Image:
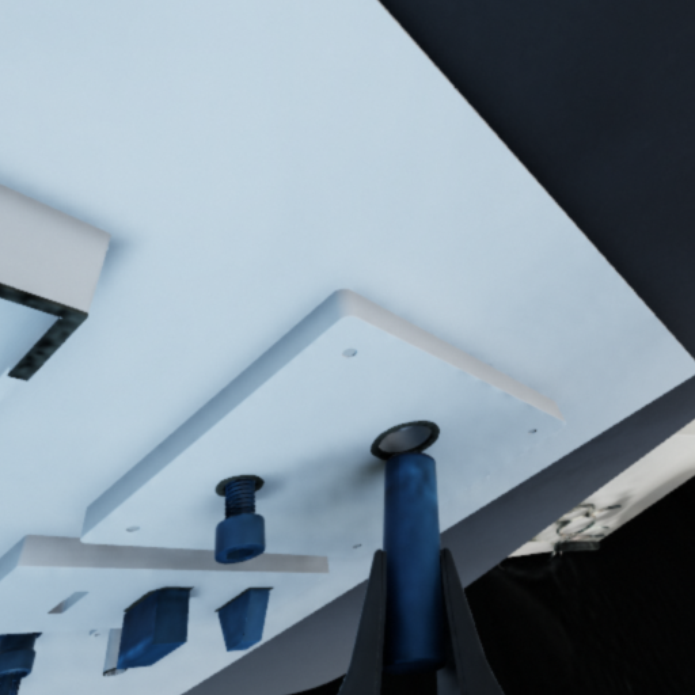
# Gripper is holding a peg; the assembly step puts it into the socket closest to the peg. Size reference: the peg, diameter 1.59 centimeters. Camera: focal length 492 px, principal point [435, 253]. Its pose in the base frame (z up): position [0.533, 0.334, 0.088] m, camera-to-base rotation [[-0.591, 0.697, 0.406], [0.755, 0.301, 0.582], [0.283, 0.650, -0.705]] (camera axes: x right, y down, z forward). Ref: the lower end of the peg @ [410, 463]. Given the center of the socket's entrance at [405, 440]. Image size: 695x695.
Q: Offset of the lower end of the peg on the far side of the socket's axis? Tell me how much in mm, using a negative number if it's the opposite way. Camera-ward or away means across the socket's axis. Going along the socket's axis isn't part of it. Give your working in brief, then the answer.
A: Leading end at [410, 463], socket at [405, 440]
Gap along the axis ≈ 4.8 mm
Pushed straight in, it lands at [406, 449]
Its miss has a component of 7.9 px farther from the camera
Scale that way ≈ 1.47 px/mm
Offset = 7.9 / 1.47 = 5.4 mm
=> +5.4
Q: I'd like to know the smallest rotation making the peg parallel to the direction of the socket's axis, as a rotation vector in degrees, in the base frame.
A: [-12, -7, 0]
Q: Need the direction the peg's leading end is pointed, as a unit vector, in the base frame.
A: [-0.12, 0.20, -0.97]
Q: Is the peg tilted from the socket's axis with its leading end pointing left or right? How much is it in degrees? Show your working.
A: Leading end at [410, 463]
30 mm back along its center line: [412, 573]
If it were straight, that would be at [437, 569]
The difference has a component of 26.1 px left
At about 3.82 px/mm, that's 26.1 / 3.82 = 6.8 mm
Its rear end leans asin(6.8 / 30) = 13° that way, so its leading end points right
=> Right, 13°
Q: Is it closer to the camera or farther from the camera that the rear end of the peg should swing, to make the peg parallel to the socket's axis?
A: Farther
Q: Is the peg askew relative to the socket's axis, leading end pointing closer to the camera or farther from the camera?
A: Farther
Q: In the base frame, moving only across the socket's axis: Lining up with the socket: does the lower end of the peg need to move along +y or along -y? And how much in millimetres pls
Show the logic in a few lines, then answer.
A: Move right ≈ 0.4 mm, along [-0.68, 0.74, 0.00]
Move farther from the camera ≈ -5.4 mm, along [0.74, 0.68, 0.00]
y: 0.4 × 0.74 + -5.4 × 0.68 = -3.4 mm
=> -y, 3.4 mm
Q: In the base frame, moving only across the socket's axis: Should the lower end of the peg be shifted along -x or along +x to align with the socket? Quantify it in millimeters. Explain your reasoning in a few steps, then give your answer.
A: Move right ≈ 0.4 mm, along [-0.68, 0.74, 0.00]
Move farther from the camera ≈ -5.4 mm, along [0.74, 0.68, 0.00]
x: 0.4 × -0.68 + -5.4 × 0.74 = -4.3 mm
=> -x, 4.3 mm
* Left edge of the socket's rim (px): [379, 449]
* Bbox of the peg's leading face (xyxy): [384, 450, 435, 475]
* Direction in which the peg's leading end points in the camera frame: [-0.05, -0.66, 0.75]
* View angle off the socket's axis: 64°
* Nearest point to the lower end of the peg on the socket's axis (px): [409, 455]
